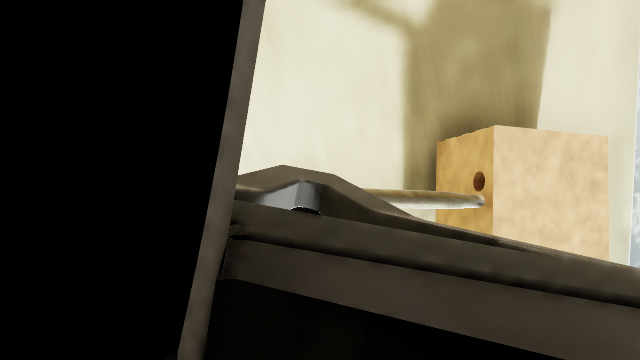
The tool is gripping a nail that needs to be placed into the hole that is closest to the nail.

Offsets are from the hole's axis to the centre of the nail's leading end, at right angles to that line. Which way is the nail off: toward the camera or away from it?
Toward the camera, 3 mm.
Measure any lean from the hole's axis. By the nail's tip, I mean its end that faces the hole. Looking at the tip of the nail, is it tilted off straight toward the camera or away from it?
Away
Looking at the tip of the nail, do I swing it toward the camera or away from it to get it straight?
Toward
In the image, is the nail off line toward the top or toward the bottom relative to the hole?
Toward the bottom
